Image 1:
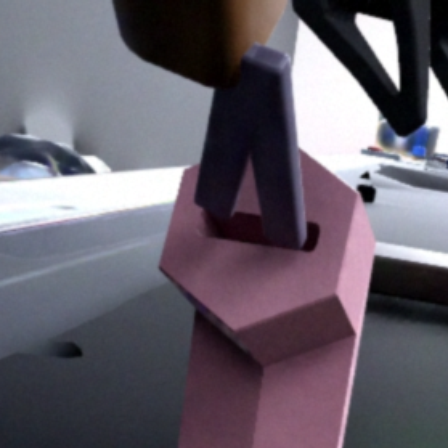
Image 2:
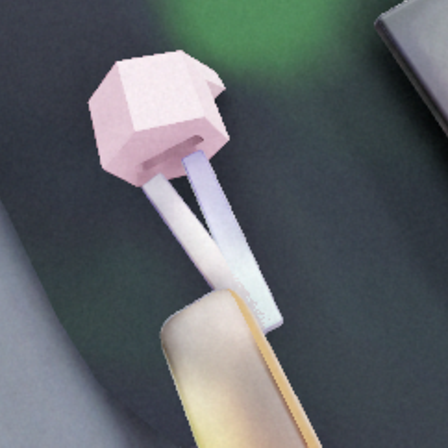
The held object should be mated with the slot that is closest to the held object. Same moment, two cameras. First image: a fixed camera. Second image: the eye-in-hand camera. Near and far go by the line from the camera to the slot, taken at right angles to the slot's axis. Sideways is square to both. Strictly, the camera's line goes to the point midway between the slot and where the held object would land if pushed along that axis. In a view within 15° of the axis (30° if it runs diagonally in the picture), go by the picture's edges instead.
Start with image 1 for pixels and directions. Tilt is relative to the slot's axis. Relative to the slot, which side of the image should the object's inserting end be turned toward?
Right
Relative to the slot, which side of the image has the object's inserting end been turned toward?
Left
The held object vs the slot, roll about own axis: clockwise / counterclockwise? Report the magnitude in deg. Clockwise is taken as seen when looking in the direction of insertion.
Clockwise, 11.3°
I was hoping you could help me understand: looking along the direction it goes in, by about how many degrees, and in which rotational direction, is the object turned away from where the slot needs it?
11.3° clockwise
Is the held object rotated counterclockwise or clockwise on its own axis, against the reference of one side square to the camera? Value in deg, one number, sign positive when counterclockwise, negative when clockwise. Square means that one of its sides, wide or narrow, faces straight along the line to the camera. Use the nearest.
-28.9
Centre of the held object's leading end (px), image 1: [251, 223]
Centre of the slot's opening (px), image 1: [257, 229]
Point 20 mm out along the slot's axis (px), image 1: [222, 170]
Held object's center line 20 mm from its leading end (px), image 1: [245, 151]
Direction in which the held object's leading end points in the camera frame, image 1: [-0.05, 0.31, 0.95]
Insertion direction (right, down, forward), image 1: [0.15, 0.24, 0.96]
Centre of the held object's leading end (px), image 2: [172, 166]
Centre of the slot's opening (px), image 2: [168, 154]
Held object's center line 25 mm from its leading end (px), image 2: [216, 256]
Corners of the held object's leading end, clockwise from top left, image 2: [138, 181], [201, 146], [204, 152], [143, 187]
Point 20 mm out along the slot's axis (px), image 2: [191, 231]
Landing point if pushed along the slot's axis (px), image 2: [168, 155]
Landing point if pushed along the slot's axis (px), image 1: [256, 231]
